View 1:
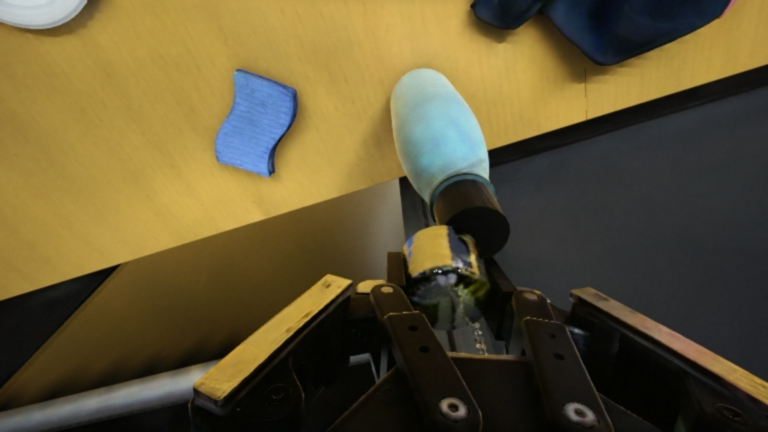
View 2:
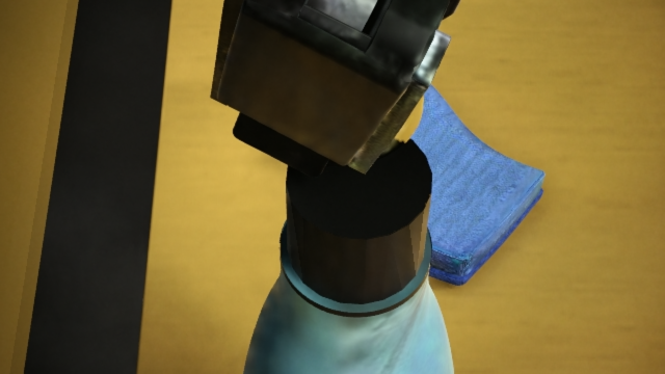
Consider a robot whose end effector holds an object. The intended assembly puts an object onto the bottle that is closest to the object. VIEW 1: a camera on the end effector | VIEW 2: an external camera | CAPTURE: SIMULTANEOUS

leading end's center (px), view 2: (339, 104)
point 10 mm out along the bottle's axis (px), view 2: (360, 151)
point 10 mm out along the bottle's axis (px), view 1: (480, 248)
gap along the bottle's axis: 3.2 mm
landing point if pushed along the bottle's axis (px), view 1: (439, 252)
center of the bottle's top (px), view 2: (359, 177)
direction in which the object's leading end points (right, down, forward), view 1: [0.05, -0.56, 0.83]
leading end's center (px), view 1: (440, 256)

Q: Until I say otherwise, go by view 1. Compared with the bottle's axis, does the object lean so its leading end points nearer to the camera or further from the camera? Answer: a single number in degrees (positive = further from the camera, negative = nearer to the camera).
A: 0

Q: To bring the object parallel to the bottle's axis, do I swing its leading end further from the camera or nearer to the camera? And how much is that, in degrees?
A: 0°
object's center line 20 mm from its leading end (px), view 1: (444, 286)
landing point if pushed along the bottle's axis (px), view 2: (339, 112)

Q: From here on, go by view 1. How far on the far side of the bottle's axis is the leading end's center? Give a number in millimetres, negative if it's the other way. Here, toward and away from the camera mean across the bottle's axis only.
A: 4.0

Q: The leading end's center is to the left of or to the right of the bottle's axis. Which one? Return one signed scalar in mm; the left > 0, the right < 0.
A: 19.0

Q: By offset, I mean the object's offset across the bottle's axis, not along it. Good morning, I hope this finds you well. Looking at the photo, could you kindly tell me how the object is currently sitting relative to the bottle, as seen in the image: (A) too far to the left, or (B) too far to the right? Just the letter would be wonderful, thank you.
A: A
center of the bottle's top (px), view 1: (475, 236)
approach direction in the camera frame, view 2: [-0.01, 0.57, 0.82]

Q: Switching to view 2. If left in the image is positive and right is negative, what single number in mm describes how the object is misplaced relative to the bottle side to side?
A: +5.2 mm

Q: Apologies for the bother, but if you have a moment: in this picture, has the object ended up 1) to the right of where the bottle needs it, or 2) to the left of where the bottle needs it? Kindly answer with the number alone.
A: 2
